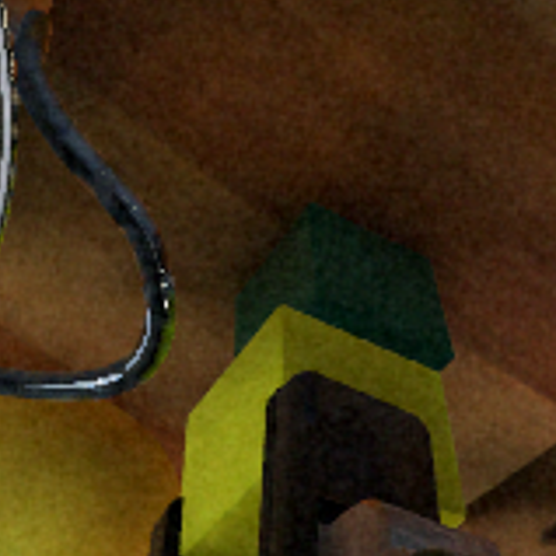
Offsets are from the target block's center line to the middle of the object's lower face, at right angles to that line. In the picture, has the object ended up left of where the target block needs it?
Yes
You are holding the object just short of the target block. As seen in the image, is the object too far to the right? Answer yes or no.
No
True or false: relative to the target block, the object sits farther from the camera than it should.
False
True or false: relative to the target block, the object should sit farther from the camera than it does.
True
